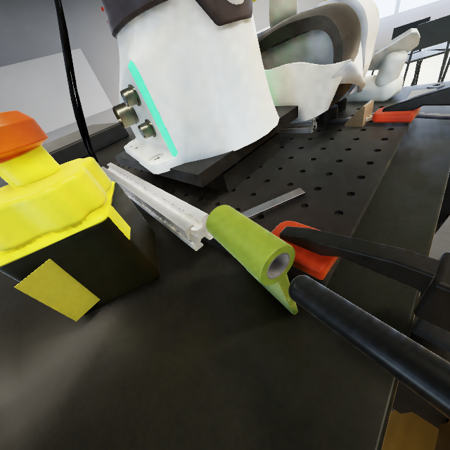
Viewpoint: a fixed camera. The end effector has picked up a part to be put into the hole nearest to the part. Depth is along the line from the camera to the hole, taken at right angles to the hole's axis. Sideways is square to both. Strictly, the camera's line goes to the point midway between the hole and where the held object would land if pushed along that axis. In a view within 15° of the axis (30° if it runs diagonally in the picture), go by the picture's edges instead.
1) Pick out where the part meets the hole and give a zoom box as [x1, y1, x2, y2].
[260, 220, 420, 380]
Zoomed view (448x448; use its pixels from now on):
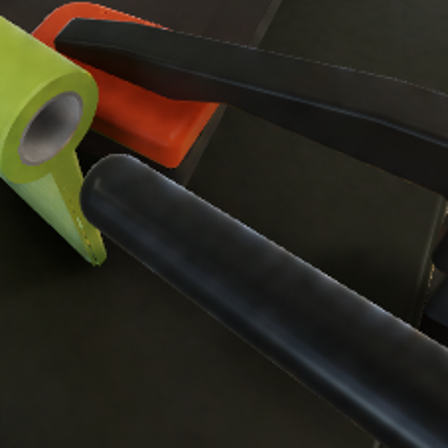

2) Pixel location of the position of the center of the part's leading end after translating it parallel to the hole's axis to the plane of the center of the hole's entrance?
[48, 141]

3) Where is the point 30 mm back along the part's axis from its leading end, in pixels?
[371, 367]

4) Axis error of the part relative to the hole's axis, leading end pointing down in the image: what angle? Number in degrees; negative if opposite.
5

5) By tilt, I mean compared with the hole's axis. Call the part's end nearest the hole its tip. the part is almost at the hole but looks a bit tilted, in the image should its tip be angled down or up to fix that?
its tip should be angled up.

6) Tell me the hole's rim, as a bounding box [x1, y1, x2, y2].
[22, 96, 79, 161]

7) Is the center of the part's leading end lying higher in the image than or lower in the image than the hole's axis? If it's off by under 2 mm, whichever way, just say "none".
none

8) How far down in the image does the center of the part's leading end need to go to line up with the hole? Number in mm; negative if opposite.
-2

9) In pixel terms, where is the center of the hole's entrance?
[51, 129]

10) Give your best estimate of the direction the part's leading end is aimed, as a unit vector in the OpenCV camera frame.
[-0.58, -0.35, 0.74]

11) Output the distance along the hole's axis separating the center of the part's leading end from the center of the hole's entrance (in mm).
8 mm

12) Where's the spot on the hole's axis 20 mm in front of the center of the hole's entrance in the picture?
[181, 231]

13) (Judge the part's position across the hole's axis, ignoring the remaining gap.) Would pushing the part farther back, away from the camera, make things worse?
Yes

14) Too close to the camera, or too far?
Too far.

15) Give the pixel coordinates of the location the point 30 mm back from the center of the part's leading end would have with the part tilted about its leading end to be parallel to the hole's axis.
[354, 390]

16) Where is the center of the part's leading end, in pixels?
[94, 178]
